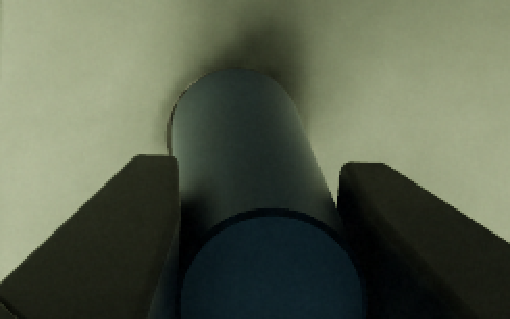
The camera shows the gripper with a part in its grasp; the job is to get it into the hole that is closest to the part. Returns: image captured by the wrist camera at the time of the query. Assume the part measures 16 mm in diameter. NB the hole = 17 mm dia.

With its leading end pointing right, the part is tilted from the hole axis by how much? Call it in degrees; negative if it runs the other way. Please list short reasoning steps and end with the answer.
Leading end at [235, 128]
30 mm back along its center line: [253, 217]
If it were straight, that would be at [241, 184]
The difference has a component of 11.8 px right
At about 10.12 px/mm, that's 11.8 / 10.12 = 1.2 mm
Its back end leans asin(1.2 / 30) = 2° that way, so its leading end points left
Final answer: -2
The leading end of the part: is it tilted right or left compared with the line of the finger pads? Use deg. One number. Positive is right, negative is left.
1
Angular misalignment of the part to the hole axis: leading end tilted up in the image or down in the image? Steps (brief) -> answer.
Leading end at [235, 128]
30 mm back along its center line: [253, 217]
If it were straight, that would be at [241, 184]
The difference has a component of 33.6 px down in the image
At about 10.17 px/mm, that's 33.6 / 10.17 = 3.3 mm
Its back end leans asin(3.3 / 30) = 6° that way, so its leading end points up in the image
Final answer: up
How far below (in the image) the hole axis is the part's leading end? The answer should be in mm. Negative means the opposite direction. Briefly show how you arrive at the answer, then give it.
Leading end at [235, 128], hole at [232, 136]
Gap along the axis ≈ 5.1 mm
Pushed straight in, it lands at [234, 121]
Its miss has a component of 15.3 px up in the image
Scale that way ≈ 7.74 px/mm
Offset = 15.3 / 7.74 = 2.0 mm
Final answer: -2.0
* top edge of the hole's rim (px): [232, 70]
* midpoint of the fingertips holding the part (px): [247, 211]
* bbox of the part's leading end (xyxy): [172, 66, 298, 190]
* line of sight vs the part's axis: 17°
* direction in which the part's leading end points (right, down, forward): [0.00, -0.09, 1.00]
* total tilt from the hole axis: 7°
